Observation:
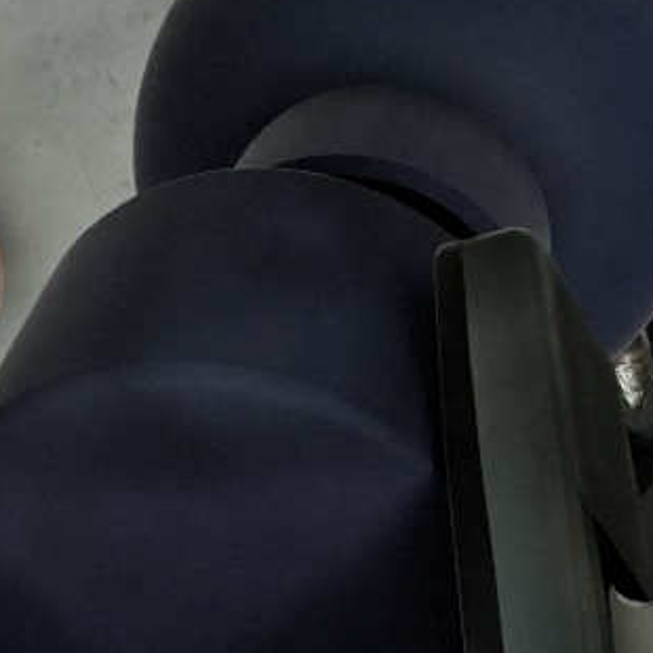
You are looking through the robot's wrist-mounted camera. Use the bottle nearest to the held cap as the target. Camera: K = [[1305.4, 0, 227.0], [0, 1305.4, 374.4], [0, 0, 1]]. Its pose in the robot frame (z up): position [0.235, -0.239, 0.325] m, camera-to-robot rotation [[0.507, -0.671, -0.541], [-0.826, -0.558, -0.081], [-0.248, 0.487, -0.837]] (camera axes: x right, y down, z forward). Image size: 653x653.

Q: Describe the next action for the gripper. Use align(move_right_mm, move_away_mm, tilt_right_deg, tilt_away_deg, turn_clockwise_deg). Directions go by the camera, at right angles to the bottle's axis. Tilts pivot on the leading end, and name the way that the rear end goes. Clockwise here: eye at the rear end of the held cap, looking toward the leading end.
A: align(3.9, 2.8, -5, -4, 0)

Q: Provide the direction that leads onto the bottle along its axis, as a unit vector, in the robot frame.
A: [0.00, 0.00, -1.00]

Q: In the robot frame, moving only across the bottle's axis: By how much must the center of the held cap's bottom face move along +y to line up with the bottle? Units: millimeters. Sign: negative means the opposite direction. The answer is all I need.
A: -4.5

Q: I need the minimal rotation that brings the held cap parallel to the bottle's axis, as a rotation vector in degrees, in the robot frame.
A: [-6, 3, 0]
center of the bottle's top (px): (348, 333)
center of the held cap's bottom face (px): (278, 390)
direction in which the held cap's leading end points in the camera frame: [0.19, -0.58, 0.80]
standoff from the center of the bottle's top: 18.4 mm
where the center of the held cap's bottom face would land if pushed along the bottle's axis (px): (319, 295)
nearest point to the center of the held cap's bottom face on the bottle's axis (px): (311, 432)
